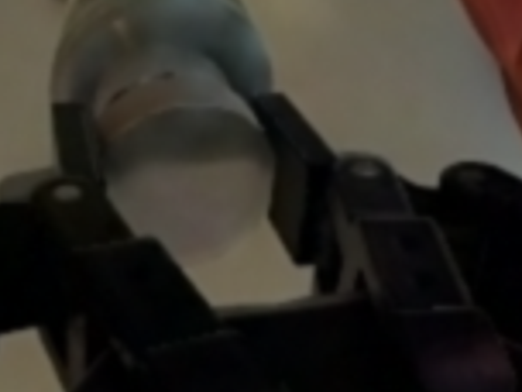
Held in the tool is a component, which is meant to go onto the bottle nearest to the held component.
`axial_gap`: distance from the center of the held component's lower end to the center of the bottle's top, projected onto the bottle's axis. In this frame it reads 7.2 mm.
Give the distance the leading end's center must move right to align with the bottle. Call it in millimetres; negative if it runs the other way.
-0.8
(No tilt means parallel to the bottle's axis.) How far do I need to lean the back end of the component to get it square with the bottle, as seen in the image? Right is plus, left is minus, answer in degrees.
-8°
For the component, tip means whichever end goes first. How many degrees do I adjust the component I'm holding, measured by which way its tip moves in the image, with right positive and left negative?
8°
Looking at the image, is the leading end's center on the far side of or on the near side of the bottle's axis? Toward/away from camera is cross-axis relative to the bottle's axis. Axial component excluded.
Far side
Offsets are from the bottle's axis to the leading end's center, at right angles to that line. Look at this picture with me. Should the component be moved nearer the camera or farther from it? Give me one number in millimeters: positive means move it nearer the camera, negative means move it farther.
+1.6 mm
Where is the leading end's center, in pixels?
[172, 160]
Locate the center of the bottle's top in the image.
[166, 138]
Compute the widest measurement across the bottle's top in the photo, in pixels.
141 px
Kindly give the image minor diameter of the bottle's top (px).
124 px
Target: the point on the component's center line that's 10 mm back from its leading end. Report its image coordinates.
[181, 185]
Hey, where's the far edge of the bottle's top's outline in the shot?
[172, 198]
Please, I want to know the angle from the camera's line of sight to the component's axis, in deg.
33 degrees
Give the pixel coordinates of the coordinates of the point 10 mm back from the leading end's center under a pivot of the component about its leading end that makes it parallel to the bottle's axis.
[174, 184]
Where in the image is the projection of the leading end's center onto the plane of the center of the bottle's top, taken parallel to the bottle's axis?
[170, 144]
